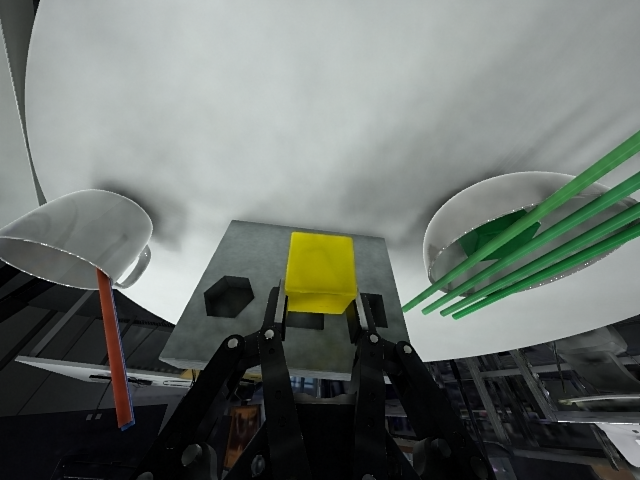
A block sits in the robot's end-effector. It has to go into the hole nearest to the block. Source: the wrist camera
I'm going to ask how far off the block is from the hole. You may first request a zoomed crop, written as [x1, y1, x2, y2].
[250, 210, 400, 360]
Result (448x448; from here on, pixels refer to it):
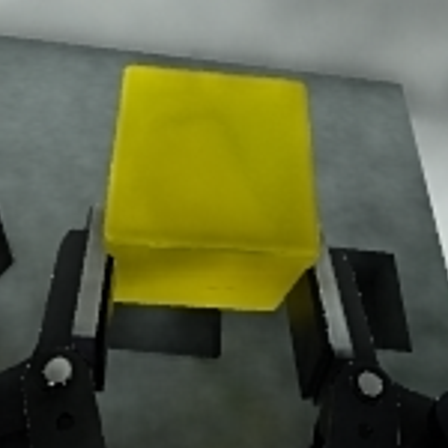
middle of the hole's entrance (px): (150, 275)
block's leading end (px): (194, 226)
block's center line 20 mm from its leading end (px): (201, 200)
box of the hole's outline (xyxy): [60, 203, 224, 359]
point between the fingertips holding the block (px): (202, 232)
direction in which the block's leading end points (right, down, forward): [-0.12, 0.57, 0.81]
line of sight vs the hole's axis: 24°
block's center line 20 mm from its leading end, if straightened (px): (201, 192)
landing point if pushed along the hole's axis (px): (185, 268)
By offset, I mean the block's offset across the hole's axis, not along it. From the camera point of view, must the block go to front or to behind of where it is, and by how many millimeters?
To front, 4.5 mm
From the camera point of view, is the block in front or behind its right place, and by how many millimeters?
Behind, 4.5 mm
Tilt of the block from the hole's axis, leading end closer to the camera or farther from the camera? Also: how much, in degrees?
7° farther
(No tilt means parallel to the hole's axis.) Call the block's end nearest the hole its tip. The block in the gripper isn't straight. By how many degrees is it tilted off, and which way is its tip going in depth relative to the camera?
7°, tip away from the camera
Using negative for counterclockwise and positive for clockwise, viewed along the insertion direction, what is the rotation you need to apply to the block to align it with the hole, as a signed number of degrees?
+2°
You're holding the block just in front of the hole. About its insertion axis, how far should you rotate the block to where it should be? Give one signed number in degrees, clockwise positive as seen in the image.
+2°
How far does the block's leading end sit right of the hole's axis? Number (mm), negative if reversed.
+11.8
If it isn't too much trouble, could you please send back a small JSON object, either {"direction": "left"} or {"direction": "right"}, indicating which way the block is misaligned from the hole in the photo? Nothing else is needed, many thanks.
{"direction": "right"}
